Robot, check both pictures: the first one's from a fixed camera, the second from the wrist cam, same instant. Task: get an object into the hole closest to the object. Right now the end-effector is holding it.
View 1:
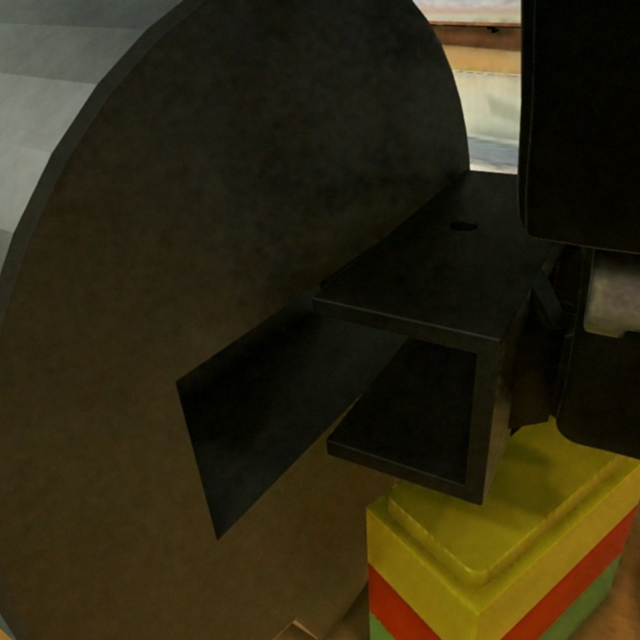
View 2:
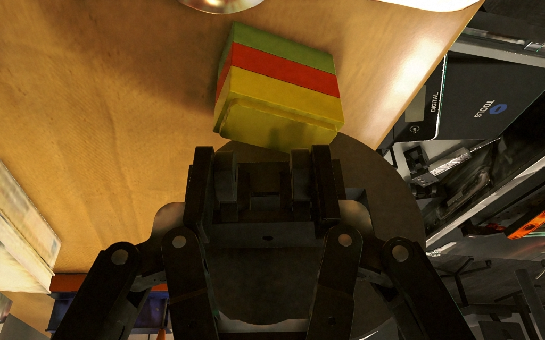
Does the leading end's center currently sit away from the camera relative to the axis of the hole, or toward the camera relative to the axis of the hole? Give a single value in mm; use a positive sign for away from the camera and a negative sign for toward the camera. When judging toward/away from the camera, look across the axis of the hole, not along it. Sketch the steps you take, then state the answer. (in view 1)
View 1: leading end at (403, 287), hole at (335, 350)
View 2: leading end at (267, 219), hole at (305, 214)
Let g be the gap along the axis, d the offset away from view 1's camera, and s the offset downward in view 1
s ≈ -17.2 mm
In view 1 it looks 9.7 mm out along the axis: 0.87 g + 0.49 d + 0.04 s = 9.7
In view 2 it looks -18.8 mm across the axis (right is positive): -0.96 d + 0.28 s = -18.8
Solving: g = 3.7 mm, d = 14.6 mm
=> 14.6
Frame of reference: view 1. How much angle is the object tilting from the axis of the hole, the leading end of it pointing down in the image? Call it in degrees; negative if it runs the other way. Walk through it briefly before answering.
Leading end at (403, 287)
30 mm back along its center line: (537, 315)
If it were straight, that would be at (533, 323)
The difference has a component of 8.9 px up in the image
At about 4.91 px/mm, that's 8.9 / 4.91 = 1.8 mm
Its rear end leans asin(1.8 / 30) = 3° that way, so its leading end points down in the image
=> 3
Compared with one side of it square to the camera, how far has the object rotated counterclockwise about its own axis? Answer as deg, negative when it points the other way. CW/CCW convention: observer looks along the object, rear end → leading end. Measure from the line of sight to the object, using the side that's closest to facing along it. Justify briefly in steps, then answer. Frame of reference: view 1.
Across its leading end, its midline runs from (402, 350) to (404, 215)
Square to the camera, that would run from (387, 362) to (419, 211)
So it's rolled about 31° counterclockwise
=> 31
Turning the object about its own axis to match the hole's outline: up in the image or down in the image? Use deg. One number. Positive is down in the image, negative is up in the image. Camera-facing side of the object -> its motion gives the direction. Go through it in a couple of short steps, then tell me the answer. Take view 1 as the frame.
Across its leading end, its midline runs from (402, 350) to (404, 215)
Matched to the hole, that would run from (402, 350) to (404, 215)
So it's rolled about 0°
=> 0
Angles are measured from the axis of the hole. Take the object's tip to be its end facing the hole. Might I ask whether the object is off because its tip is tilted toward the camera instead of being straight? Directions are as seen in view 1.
Yes
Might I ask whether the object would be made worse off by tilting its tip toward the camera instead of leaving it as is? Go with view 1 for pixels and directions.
Yes
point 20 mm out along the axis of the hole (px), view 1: (421, 380)
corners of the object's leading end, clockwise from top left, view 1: (310, 297), (462, 164), (454, 282), (323, 454)
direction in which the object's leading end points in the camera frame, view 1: [-0.89, -0.22, 0.39]
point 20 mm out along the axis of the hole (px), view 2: (310, 196)
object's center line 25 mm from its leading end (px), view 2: (265, 196)
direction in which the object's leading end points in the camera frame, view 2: [0.03, 0.57, 0.82]
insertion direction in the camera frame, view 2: [-0.07, 0.57, 0.82]
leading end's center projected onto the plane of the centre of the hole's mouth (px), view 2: (267, 222)
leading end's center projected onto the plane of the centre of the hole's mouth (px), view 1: (389, 283)
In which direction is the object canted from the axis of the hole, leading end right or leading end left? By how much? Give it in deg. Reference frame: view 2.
right, 6°
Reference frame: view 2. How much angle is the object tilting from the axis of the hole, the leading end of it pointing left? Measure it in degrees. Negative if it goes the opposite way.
-6
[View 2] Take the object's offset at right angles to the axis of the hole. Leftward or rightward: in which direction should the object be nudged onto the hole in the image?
Rightward
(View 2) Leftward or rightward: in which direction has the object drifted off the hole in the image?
Leftward
